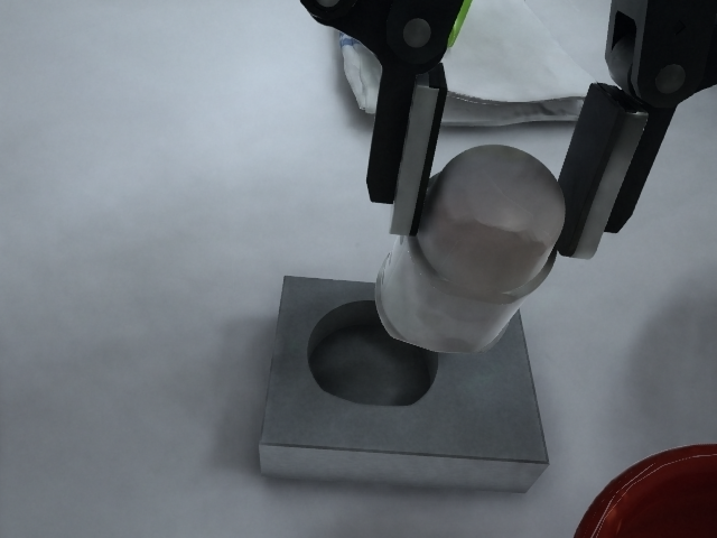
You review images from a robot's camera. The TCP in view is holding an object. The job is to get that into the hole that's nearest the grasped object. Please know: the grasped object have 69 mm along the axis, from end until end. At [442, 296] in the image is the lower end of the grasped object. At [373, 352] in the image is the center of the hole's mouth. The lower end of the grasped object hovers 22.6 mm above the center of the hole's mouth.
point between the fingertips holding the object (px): [481, 235]

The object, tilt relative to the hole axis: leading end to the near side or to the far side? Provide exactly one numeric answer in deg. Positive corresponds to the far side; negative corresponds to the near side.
20
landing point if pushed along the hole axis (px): [429, 335]
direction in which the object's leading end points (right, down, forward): [-0.08, 0.36, 0.93]

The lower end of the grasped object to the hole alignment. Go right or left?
left

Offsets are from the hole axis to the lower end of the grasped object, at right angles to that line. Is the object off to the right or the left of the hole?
It's off to the right.

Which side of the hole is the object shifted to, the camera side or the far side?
The far side, 13.2 mm.

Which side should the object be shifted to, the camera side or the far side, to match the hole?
The camera side, 13.2 mm.
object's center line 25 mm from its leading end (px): [460, 269]
